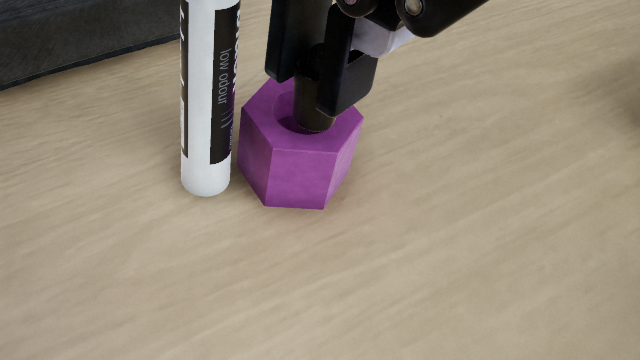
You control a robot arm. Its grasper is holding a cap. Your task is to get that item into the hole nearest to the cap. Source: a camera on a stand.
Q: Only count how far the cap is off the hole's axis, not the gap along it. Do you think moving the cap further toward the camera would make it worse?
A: Yes
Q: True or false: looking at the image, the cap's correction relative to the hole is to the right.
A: False
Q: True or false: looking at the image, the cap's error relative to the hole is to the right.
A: True
